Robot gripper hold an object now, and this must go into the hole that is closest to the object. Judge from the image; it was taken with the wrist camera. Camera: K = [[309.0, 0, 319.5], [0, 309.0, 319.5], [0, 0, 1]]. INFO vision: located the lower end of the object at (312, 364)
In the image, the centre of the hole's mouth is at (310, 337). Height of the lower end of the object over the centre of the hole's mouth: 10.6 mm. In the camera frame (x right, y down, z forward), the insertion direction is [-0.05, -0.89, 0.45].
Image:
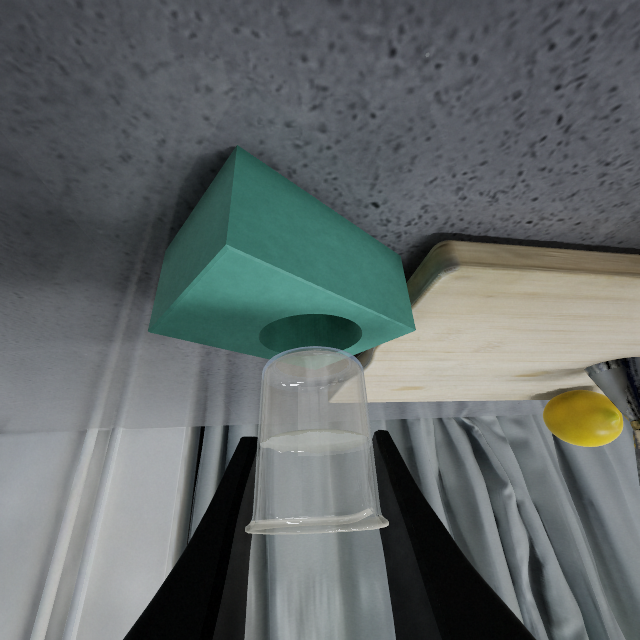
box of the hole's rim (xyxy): [258, 314, 362, 355]
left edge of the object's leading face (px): (267, 365)
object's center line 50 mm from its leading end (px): (316, 493)
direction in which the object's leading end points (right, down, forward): [-0.04, -0.85, 0.52]
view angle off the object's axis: 67 degrees
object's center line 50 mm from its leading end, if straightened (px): (317, 493)
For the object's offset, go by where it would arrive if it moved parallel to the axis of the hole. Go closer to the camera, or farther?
Closer.
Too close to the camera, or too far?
Too far.
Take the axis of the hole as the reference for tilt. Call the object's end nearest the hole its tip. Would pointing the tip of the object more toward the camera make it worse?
No
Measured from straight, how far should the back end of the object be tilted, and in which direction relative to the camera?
5°, away from the camera
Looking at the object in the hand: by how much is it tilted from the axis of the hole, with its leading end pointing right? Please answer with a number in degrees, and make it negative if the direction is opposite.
1
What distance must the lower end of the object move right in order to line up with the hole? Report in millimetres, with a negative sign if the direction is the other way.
-0.3
